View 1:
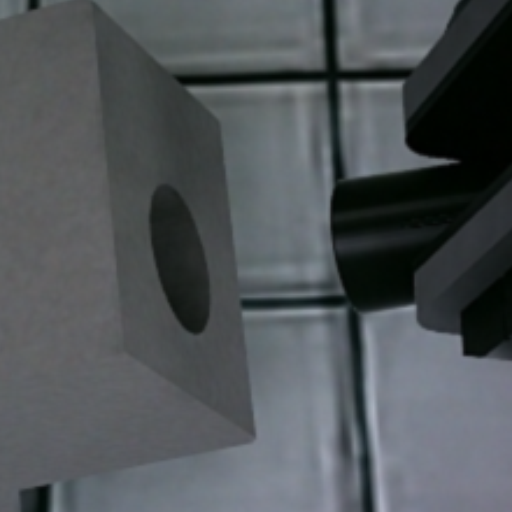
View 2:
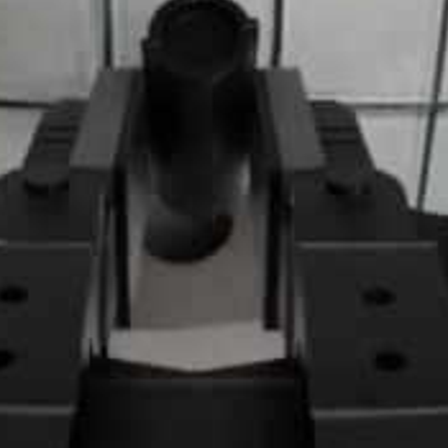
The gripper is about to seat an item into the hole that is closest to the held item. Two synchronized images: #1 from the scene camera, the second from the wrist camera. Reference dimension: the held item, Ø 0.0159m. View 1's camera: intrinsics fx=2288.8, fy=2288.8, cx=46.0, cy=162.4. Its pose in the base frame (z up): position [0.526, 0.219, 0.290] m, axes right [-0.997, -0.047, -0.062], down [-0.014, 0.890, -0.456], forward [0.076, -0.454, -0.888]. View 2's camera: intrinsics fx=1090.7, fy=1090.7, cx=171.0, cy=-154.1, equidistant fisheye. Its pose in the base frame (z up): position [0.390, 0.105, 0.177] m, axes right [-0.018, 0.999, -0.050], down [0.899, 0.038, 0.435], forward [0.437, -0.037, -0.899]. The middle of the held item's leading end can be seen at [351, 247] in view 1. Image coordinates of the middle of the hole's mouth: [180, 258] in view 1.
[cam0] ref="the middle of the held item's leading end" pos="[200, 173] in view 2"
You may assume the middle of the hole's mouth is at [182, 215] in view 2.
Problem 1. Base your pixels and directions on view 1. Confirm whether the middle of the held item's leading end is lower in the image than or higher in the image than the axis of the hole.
lower
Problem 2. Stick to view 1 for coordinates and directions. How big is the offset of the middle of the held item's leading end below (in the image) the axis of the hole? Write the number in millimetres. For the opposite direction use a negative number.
3
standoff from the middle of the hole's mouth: 22 mm
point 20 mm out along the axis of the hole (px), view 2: [172, 168]
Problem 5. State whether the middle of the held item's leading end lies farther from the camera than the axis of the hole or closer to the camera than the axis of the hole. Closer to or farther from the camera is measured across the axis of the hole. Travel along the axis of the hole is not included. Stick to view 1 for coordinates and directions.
closer
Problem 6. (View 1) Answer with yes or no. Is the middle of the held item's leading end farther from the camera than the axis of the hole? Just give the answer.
no
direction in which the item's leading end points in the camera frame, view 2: [0.02, 0.68, 0.73]
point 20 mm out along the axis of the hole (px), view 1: [337, 221]
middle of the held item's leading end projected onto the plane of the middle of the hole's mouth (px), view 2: [207, 224]
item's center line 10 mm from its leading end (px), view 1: [434, 233]
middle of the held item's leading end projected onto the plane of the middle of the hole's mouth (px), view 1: [177, 287]
